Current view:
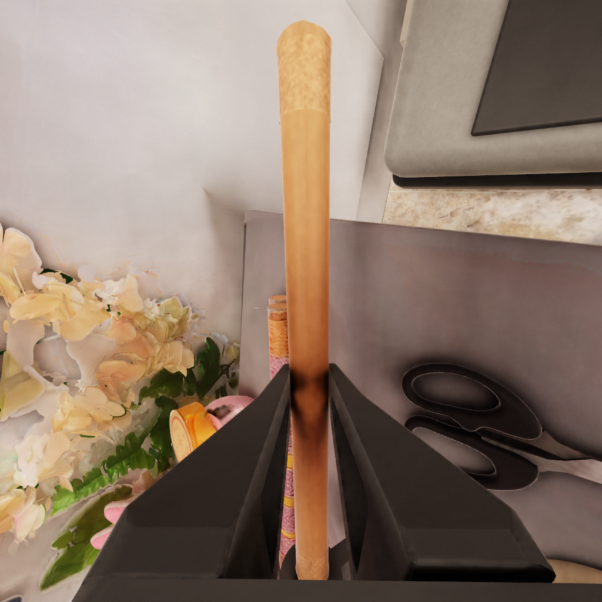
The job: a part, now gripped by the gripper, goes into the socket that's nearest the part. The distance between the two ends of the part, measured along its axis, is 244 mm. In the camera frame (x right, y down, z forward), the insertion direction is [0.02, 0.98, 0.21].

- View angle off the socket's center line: 28.3°
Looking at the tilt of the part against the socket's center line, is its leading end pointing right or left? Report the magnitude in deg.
Right, 0.3°
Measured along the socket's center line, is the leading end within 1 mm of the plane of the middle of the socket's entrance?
Yes
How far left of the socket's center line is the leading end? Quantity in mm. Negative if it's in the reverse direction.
-1
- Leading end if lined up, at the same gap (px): (310, 574)
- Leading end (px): (312, 569)
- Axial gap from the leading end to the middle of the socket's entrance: 1 mm
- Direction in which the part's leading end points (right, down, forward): [0.02, 0.97, 0.23]
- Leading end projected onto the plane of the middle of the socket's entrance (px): (312, 570)
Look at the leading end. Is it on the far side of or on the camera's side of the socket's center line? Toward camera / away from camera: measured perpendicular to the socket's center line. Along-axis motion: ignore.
Far side
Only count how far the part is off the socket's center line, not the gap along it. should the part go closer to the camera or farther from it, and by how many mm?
closer to the camera, 2 mm
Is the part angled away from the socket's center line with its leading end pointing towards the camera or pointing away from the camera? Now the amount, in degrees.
Away, 0.8°
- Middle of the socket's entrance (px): (310, 575)
